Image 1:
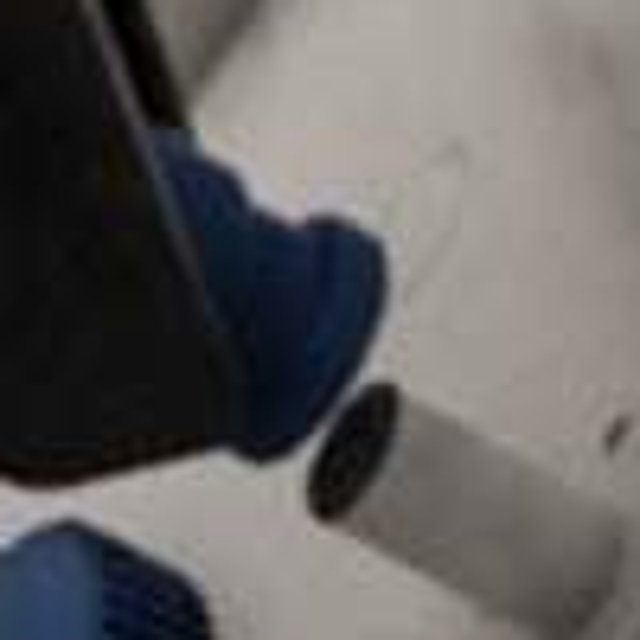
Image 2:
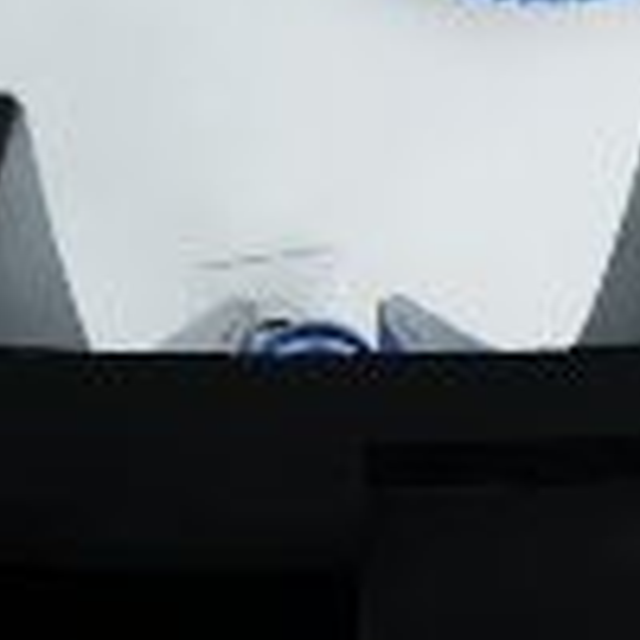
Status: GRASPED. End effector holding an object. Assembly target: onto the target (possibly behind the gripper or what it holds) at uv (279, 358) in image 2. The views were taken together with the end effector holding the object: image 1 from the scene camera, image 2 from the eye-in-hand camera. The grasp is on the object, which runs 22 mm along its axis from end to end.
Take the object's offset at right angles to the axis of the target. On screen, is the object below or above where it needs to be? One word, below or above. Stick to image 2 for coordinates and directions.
below

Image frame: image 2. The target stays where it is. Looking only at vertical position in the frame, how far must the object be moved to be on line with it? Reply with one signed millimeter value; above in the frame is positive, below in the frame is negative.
+2.2 mm

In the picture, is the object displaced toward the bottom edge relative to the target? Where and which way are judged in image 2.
Yes

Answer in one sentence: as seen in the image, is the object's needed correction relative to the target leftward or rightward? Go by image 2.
Its needed correction is leftward.

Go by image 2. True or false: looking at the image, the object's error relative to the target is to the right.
True

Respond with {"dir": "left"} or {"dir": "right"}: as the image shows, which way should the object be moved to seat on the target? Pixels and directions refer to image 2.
{"dir": "left"}
